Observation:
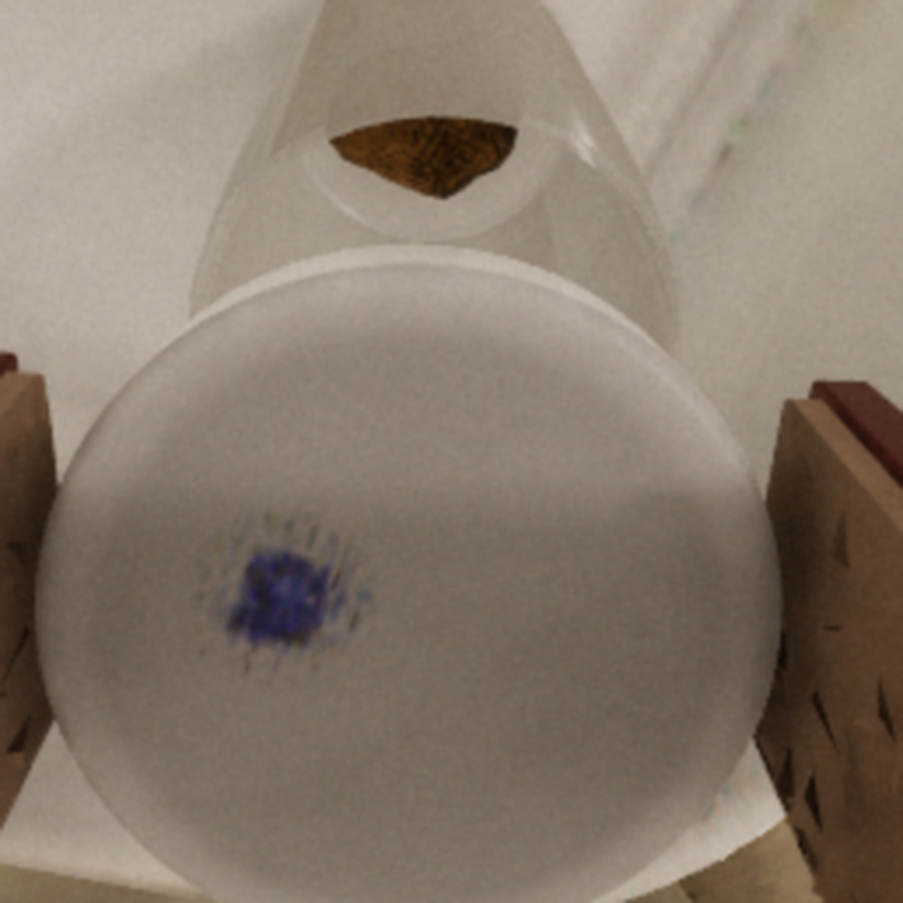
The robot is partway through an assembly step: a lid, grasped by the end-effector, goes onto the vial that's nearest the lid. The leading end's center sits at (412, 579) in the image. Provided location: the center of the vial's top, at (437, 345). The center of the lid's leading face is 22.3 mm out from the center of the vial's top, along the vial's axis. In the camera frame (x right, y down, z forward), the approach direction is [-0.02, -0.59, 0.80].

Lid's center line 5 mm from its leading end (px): (411, 612)
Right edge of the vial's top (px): (685, 342)
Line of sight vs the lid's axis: 24°
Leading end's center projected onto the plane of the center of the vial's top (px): (413, 385)
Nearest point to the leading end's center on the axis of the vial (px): (442, 534)

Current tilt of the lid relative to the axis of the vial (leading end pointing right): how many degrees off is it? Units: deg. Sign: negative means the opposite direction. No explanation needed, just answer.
0

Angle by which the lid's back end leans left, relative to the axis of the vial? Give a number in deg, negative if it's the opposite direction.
0

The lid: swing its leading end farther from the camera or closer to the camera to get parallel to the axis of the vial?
Closer

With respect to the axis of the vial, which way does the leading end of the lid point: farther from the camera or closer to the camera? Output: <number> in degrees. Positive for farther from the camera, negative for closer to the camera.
21

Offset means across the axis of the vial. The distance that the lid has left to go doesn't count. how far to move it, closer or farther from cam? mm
closer, 4 mm

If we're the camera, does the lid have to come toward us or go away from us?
toward us
